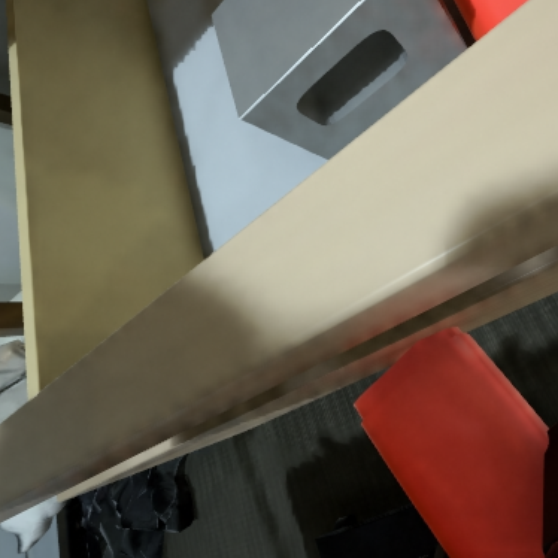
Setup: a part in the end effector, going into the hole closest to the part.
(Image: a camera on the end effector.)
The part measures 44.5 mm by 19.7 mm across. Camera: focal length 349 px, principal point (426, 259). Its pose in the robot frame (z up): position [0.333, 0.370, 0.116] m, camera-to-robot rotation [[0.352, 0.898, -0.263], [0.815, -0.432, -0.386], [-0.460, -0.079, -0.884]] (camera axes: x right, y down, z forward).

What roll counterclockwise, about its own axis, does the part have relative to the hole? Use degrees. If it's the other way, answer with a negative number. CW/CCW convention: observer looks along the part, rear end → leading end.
-7.6
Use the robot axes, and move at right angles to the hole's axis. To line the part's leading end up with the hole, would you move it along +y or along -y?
+y
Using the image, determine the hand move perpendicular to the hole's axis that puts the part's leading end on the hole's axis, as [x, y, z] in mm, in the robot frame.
[0.0, 20.8, 4.0]
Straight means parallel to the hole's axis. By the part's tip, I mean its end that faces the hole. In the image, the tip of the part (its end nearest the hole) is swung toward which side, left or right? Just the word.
left
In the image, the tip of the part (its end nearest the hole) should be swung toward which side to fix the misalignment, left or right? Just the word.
right
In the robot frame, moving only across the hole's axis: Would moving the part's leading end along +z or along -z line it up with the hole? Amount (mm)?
+z, 4.0 mm
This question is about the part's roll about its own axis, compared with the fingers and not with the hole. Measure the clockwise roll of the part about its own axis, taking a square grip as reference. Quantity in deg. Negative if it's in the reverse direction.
12.5
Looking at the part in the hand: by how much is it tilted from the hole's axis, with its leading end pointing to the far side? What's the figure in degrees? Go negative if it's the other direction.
9.9
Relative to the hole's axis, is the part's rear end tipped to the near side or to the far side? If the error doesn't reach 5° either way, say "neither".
Near side
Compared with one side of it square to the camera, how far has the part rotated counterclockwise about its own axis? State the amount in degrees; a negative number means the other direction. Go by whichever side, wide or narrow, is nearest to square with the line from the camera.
23.2
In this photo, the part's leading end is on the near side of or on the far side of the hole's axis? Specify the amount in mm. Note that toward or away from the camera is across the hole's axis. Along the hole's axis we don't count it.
Far side, 13.6 mm
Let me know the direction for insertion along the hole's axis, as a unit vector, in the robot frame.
[-1.00, 0.00, 0.00]
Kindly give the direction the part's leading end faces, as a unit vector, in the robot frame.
[-0.94, -0.35, 0.01]
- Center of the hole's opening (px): (351, 83)
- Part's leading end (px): (404, 362)
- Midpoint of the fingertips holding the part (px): (527, 491)
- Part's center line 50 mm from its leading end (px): (509, 504)
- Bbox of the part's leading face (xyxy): [354, 320, 451, 404]
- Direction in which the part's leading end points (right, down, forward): [-0.62, -0.69, 0.37]
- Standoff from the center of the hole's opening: 102.4 mm
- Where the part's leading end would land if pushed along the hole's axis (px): (320, 120)
